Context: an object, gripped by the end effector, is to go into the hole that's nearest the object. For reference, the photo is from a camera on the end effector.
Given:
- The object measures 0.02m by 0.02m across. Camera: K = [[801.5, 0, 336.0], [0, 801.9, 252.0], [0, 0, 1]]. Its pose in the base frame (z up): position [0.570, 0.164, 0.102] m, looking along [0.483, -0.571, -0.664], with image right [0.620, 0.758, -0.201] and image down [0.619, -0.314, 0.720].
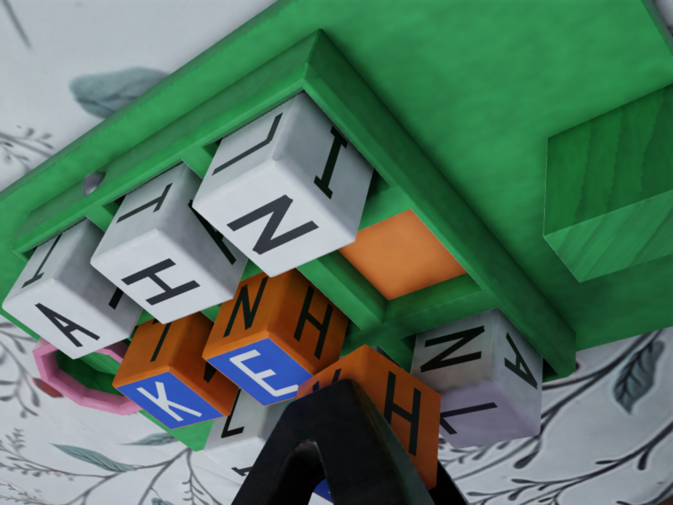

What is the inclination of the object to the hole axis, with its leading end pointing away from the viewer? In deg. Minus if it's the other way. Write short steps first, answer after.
If it were straight, the object would be seen about 57° from end-on
It's seen about 54° from end-on
Its back end leans 57 - 54 = 3° toward the viewer, so its leading end points away from the viewer
Final answer: 3

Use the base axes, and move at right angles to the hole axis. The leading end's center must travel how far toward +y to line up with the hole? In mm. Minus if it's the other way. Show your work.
Move to the right ≈ 0.4 mm, along [0.69, 0.72, 0.00]
Move away from the viewer ≈ -14.1 mm, along [0.72, -0.69, 0.00]
y: 0.4 × 0.72 + -14.1 × -0.69 = 10.0 mm
Final answer: 10.0

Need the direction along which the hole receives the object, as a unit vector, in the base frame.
[0.00, 0.00, -1.00]

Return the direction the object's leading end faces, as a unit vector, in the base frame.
[0.00, -0.09, -1.00]

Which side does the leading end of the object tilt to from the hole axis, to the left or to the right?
left

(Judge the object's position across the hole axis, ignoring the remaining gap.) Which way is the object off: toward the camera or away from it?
Away from the camera, 14.1 mm.

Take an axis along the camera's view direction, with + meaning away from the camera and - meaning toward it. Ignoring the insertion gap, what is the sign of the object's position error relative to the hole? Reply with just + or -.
+

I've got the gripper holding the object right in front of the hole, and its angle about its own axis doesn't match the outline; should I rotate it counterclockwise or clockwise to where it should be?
Rotate it 11° clockwise.

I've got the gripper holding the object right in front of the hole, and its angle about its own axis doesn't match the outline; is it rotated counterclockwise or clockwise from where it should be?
It's rotated 11° counterclockwise from where it should be.
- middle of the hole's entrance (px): [395, 271]
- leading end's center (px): [369, 387]
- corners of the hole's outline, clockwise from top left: [311, 252], [410, 210], [481, 290], [383, 322]
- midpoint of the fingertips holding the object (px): [359, 431]
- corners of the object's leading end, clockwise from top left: [296, 382], [365, 339], [445, 393], [372, 430]
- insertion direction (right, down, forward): [0.20, -0.72, 0.66]
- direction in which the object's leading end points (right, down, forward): [0.14, -0.69, 0.71]
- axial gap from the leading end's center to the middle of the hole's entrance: 17.7 mm
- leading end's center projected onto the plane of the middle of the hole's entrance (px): [384, 315]
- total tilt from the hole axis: 5°
